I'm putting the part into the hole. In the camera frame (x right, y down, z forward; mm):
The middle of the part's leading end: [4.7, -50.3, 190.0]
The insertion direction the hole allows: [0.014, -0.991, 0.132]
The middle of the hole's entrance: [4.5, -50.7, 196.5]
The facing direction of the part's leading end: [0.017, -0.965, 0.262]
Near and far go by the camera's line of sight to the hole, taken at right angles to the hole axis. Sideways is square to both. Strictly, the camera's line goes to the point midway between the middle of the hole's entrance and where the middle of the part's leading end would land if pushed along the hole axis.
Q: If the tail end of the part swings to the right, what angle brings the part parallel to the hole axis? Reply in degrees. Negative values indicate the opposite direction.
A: 0

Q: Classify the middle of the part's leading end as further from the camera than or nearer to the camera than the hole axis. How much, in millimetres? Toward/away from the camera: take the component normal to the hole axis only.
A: 6.3 mm nearer

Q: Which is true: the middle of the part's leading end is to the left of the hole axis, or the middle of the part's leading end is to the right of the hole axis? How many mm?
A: 0.3 mm right

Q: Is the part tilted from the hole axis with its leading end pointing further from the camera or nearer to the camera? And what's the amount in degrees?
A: 8° further
